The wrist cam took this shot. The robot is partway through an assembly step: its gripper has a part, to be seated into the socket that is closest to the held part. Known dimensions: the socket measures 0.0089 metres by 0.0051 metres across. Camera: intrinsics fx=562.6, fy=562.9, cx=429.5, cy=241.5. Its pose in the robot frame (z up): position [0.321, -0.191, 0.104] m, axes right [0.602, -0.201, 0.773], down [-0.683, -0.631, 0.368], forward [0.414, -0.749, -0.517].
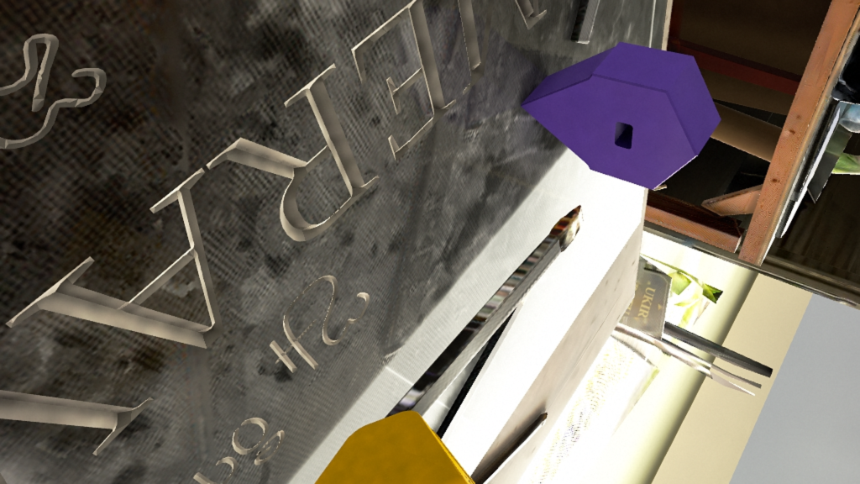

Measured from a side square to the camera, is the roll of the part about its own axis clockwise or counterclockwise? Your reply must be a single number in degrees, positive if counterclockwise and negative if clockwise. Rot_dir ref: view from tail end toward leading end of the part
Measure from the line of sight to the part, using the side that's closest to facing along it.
+28.6
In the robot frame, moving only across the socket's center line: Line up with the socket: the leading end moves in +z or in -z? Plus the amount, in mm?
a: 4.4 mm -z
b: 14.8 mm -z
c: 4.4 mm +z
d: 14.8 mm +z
a
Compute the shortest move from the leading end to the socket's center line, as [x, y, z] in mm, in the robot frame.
[0.0, -1.5, -4.4]
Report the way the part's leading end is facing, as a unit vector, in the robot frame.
[0.99, 0.09, 0.11]
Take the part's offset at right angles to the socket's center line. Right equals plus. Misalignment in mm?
3.4 mm
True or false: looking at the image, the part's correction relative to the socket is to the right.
False
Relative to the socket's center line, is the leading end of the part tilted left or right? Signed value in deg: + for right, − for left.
+3.8
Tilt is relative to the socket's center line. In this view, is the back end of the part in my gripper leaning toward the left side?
Yes
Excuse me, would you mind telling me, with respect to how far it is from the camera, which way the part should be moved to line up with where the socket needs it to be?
Farther from the camera
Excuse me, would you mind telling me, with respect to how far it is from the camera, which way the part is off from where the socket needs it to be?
Too near the camera
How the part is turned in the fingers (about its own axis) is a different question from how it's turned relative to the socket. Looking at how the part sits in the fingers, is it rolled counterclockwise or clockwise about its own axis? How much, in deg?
counterclockwise, 2.9°
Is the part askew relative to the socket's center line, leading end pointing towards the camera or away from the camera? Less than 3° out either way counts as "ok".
towards
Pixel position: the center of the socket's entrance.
(623, 135)
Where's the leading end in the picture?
(581, 213)
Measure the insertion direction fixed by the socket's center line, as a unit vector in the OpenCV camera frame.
[0.60, -0.68, 0.41]
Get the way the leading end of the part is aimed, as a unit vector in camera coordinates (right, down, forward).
[0.66, -0.69, 0.29]
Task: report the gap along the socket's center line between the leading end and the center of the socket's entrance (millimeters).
32.6 mm
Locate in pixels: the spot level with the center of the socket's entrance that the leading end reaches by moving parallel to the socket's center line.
(638, 135)
